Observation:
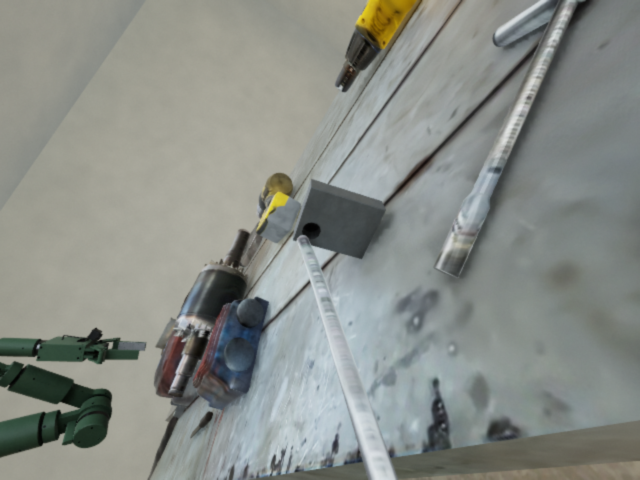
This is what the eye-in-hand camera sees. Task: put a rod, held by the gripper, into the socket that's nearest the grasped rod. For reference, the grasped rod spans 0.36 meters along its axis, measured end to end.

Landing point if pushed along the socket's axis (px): [302, 237]
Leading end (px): [302, 240]
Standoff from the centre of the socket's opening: 4 mm
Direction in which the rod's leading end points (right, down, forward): [-0.19, -0.47, 0.86]
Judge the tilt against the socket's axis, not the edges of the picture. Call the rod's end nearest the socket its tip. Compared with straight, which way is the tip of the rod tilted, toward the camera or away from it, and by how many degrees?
Away from the camera, 3°
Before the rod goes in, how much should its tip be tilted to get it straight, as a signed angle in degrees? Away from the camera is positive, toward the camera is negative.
-3°
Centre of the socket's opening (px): [311, 231]
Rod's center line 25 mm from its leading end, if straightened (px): [301, 257]
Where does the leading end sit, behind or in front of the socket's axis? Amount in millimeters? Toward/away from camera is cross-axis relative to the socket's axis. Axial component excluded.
6 mm behind
